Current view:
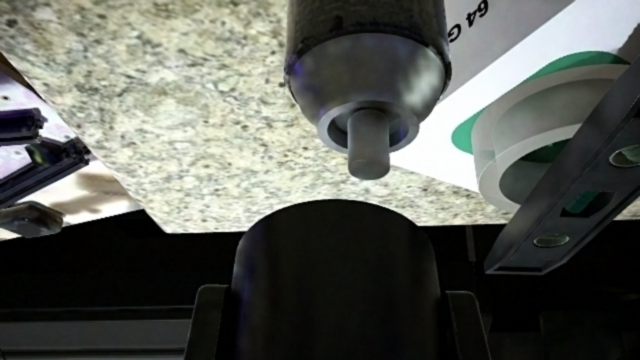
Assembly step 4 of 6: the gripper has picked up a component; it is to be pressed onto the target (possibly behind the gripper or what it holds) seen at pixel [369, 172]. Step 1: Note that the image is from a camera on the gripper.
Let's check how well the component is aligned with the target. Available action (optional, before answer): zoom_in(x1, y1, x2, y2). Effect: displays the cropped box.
zoom_in(170, 90, 440, 360)
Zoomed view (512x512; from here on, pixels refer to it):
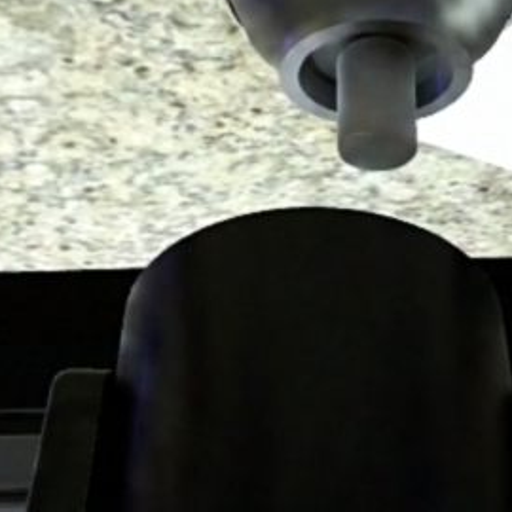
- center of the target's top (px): (377, 156)
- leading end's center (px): (312, 331)
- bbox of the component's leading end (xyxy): [126, 204, 501, 431]
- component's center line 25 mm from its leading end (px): (312, 499)
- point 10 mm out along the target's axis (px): (379, 216)
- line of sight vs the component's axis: 54°
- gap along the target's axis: 27.5 mm
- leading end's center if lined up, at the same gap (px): (381, 332)
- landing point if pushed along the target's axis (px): (313, 155)
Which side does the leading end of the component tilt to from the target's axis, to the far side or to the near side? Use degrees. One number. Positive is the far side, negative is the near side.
16
